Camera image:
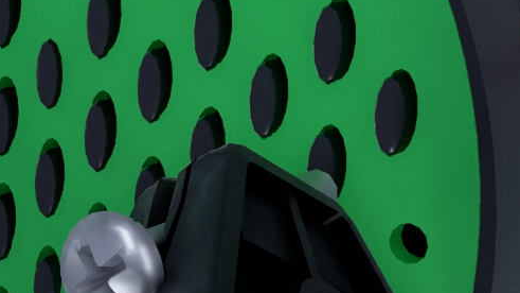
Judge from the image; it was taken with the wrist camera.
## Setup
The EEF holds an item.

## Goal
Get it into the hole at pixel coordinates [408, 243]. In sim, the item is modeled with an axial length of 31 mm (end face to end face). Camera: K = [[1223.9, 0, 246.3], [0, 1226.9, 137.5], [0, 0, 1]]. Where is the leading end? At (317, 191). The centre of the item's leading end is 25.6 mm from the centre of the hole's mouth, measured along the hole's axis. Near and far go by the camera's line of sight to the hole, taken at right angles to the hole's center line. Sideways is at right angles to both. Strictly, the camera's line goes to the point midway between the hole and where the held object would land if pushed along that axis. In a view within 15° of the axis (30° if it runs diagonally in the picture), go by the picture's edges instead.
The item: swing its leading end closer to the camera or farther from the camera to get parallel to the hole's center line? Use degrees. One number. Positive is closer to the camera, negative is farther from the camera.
0.6

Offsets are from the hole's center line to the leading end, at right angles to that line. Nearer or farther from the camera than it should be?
nearer

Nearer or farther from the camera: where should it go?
farther

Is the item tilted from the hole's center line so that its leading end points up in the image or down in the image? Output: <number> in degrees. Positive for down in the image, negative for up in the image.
-1.0

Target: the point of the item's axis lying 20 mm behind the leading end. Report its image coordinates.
(191, 241)

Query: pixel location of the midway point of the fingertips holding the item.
(229, 224)

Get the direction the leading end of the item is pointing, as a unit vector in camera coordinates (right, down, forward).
[0.49, -0.14, 0.86]

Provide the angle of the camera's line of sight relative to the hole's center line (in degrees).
26.0

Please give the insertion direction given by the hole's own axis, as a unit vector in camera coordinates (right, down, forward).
[0.51, -0.12, 0.85]

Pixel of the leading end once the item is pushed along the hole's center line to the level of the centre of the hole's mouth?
(431, 151)

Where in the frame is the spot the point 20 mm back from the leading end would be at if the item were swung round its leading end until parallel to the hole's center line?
(187, 237)
